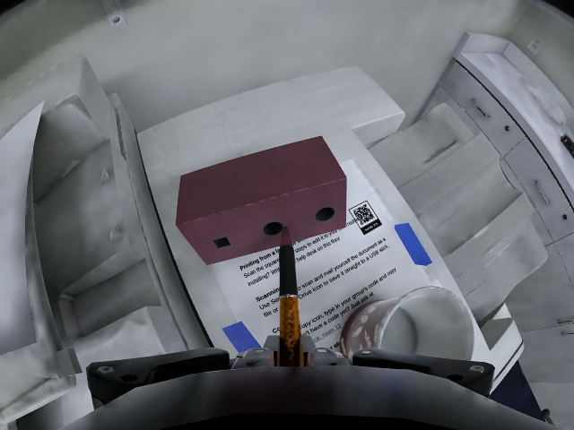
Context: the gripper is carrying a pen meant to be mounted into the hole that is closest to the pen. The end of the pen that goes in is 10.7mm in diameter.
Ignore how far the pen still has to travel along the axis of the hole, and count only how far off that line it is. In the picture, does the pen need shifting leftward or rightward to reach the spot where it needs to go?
It needs shifting leftward.
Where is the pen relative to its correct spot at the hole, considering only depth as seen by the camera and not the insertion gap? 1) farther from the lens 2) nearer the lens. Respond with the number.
2
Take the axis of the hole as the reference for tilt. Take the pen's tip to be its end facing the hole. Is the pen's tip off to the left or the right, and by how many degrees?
The right, 10°
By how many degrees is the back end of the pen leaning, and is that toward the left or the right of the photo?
10°, toward the left.
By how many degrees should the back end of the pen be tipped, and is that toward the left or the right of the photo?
10°, toward the right.
